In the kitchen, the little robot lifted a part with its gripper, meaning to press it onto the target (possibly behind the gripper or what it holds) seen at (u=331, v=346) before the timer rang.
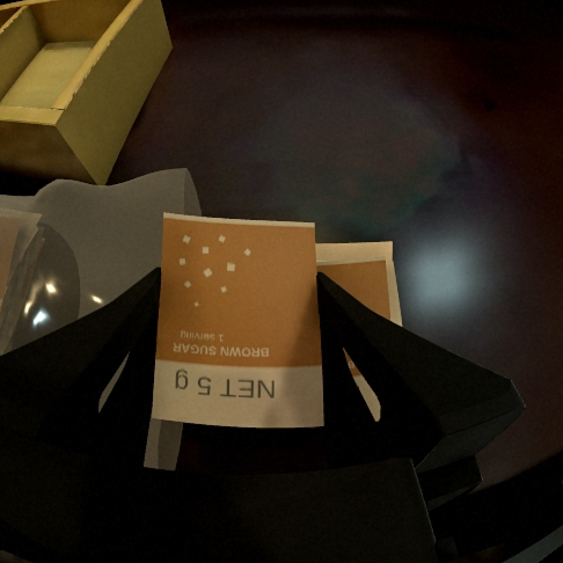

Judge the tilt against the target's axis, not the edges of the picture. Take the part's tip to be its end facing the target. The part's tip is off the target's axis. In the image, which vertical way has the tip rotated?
Up

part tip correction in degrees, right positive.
5

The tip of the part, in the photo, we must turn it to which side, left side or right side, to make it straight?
right

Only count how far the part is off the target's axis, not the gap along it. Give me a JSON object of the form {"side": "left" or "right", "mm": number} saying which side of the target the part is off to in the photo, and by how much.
{"side": "left", "mm": 28}

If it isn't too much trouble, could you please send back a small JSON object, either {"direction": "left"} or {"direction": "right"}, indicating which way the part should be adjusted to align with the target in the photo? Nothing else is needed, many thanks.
{"direction": "right"}

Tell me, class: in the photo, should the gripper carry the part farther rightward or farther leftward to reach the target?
It should carry it farther rightward.

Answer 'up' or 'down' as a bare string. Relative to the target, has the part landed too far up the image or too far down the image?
up
